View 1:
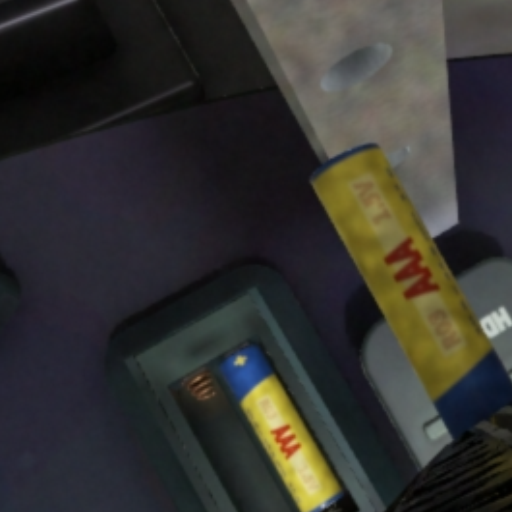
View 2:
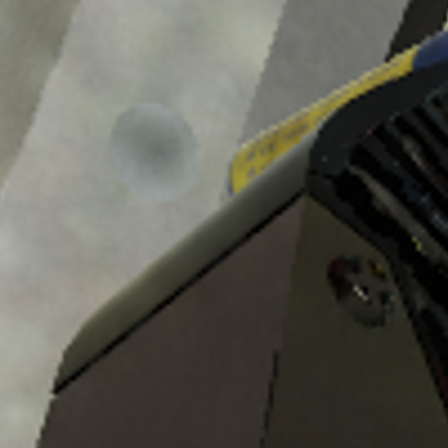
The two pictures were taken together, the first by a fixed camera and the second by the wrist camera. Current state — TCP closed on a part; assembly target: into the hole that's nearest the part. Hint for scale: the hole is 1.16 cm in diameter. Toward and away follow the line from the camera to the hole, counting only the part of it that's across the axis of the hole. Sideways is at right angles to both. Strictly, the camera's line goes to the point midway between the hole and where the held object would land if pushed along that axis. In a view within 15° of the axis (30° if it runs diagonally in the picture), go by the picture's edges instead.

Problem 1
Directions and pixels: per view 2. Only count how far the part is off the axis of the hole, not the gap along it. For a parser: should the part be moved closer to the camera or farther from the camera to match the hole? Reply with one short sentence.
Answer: It should be moved closer to the camera.
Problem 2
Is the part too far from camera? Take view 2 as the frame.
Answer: Yes
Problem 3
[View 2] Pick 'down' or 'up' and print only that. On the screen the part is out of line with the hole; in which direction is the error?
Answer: down
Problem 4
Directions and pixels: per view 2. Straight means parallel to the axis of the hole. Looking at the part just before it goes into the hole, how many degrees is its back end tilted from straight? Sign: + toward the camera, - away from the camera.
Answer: -5°
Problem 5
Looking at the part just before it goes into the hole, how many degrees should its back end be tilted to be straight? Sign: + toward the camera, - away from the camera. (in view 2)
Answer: +5°
